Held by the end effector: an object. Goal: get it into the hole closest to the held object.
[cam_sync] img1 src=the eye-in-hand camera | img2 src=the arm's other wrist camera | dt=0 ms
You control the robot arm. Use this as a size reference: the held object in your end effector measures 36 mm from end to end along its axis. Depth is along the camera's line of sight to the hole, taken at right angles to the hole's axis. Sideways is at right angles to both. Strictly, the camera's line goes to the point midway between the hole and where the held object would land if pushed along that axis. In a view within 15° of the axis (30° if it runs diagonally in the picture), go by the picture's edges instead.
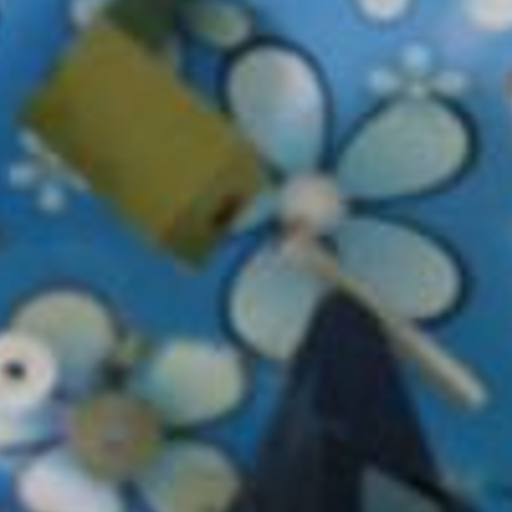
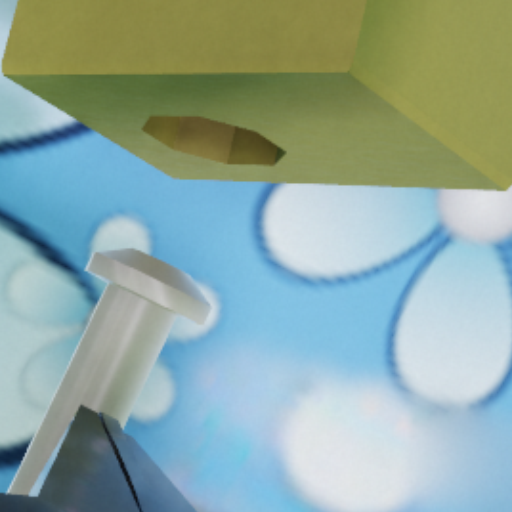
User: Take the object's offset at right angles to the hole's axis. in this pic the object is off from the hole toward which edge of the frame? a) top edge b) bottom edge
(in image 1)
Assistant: a

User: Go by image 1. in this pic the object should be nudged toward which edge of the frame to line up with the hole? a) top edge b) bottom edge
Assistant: b

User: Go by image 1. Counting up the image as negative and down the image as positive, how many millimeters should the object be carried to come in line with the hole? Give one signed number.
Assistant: +1.7 mm

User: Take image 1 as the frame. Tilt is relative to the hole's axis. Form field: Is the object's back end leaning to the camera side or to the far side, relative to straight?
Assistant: The back end leans 16° to the far side.

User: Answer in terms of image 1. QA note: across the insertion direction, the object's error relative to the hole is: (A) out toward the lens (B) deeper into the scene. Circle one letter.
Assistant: B

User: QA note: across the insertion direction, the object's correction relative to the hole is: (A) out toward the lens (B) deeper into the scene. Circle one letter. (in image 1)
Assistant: A

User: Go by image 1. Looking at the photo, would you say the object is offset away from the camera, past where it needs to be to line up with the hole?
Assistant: Yes
